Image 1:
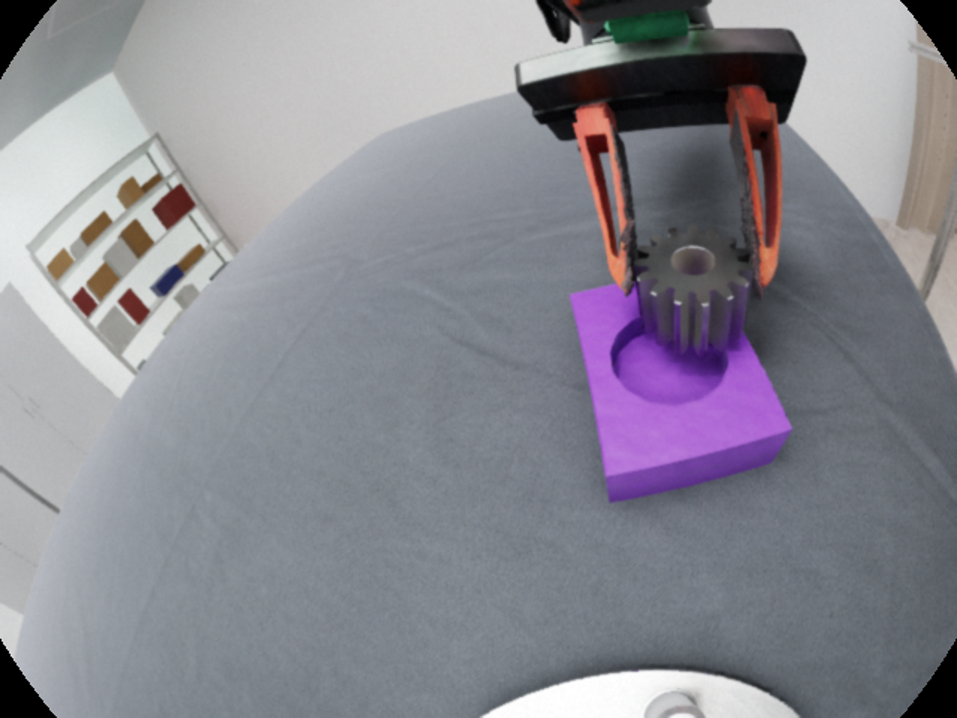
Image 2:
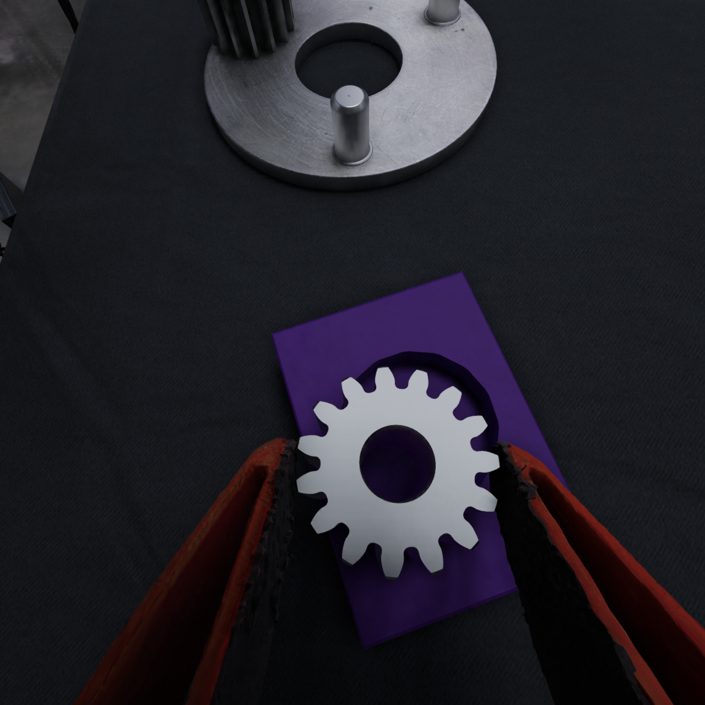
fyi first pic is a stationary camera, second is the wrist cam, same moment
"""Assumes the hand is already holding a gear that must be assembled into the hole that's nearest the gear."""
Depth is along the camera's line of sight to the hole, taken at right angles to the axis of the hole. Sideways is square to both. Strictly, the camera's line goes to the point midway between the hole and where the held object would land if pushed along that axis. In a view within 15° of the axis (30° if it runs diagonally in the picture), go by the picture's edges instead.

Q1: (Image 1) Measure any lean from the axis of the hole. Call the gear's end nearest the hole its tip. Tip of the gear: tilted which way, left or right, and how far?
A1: 2° to the right
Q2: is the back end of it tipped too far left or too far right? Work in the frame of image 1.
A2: left
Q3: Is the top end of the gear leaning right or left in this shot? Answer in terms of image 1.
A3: Left.
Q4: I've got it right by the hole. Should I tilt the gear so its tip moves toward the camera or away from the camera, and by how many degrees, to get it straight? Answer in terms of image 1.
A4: Tip toward the camera, 3°
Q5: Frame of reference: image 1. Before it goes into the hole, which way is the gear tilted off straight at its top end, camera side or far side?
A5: Camera side
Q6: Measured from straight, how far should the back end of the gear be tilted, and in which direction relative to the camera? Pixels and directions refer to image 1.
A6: 3°, away from the camera
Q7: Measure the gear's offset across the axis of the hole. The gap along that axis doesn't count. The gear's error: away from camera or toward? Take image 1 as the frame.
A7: Away from the camera.
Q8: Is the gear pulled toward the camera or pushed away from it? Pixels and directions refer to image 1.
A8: pushed
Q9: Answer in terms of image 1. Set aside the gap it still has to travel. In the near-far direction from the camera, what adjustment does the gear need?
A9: Move it nearer the camera.
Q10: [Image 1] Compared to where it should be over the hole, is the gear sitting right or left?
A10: right
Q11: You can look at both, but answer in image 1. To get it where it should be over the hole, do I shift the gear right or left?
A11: left
